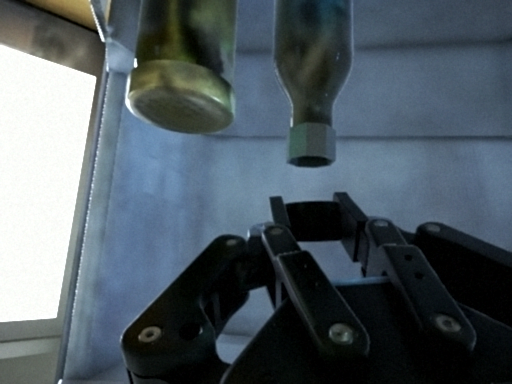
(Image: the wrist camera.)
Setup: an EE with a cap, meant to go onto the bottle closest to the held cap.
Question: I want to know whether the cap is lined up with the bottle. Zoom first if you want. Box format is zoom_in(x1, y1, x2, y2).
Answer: zoom_in(240, 150, 370, 280)
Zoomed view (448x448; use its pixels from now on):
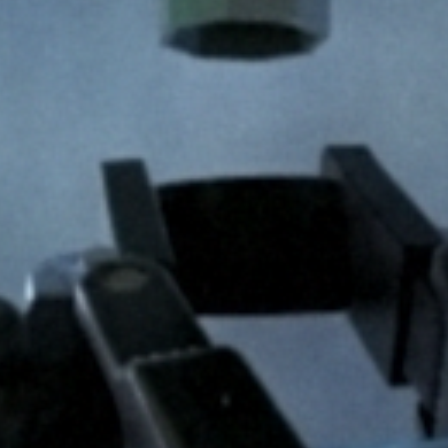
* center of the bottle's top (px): [241, 41]
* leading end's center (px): [242, 184]
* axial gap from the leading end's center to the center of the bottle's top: 20.6 mm
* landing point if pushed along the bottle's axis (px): [243, 55]
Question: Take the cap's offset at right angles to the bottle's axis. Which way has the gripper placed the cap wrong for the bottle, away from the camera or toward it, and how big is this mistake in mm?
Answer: Away from the camera, 8.1 mm.
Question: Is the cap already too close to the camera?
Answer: No
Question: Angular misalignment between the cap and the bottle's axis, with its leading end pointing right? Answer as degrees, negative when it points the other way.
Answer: -4
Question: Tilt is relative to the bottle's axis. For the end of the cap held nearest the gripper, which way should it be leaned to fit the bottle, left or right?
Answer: left
